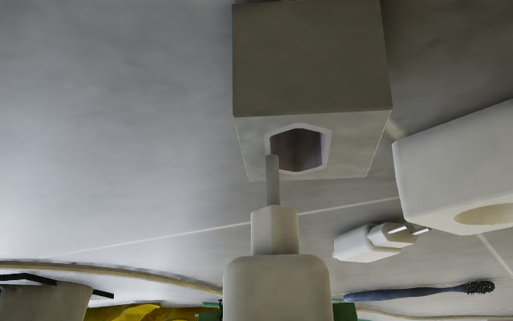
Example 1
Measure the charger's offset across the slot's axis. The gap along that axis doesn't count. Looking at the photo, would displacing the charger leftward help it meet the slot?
No
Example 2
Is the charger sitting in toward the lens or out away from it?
out
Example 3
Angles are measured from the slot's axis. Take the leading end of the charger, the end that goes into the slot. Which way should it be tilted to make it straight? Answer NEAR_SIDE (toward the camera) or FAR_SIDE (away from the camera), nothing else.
NEAR_SIDE
